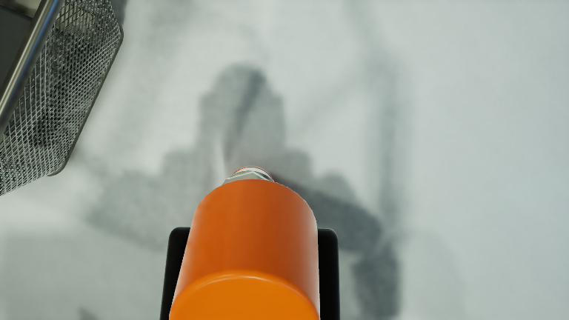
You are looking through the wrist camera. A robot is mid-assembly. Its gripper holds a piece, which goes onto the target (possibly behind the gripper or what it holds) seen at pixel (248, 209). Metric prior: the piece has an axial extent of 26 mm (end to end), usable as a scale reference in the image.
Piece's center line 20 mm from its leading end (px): (247,302)
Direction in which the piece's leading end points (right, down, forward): [0.03, -0.53, 0.85]
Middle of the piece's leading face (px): (254,228)
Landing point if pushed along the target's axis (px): (256,211)
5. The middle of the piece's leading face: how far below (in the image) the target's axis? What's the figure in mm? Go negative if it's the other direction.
0.6
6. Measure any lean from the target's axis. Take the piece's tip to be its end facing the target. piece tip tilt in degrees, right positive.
3.2
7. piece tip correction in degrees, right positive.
-3.2
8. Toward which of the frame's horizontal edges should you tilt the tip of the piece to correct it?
Toward the bottom edge
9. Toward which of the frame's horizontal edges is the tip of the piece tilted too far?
Toward the top edge
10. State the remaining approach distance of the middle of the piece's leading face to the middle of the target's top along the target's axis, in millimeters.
Unclear when looking along the axis: about 33 to 50 mm. A look from the side would help.
